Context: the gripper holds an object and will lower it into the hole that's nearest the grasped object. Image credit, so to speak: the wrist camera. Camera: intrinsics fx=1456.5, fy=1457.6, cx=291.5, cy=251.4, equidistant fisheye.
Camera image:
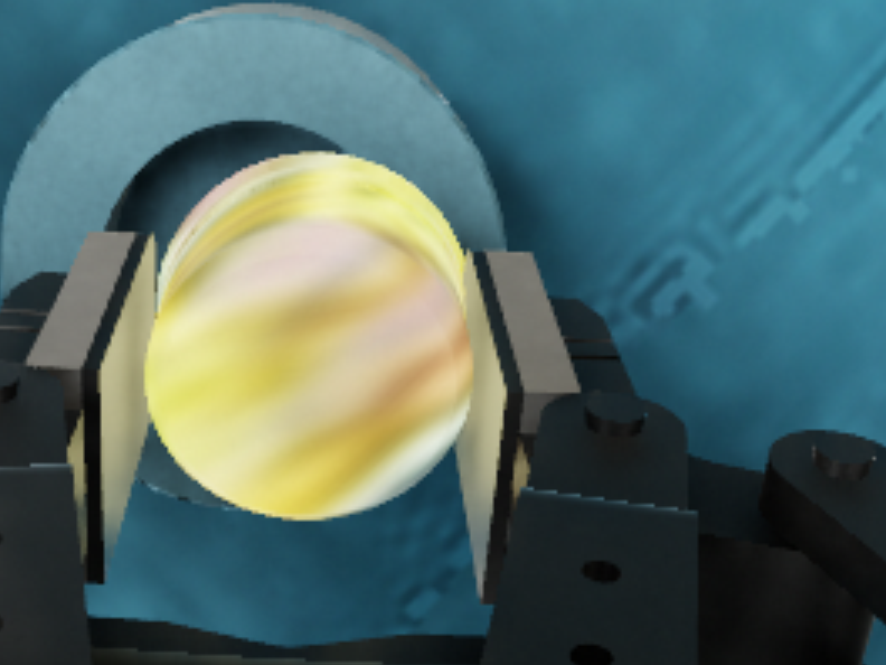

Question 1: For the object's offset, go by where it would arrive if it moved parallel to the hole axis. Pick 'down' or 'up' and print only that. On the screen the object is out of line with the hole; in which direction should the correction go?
down
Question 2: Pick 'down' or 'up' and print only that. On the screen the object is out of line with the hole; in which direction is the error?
up
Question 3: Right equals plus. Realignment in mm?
-8 mm
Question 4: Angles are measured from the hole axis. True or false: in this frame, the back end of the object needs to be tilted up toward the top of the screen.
True
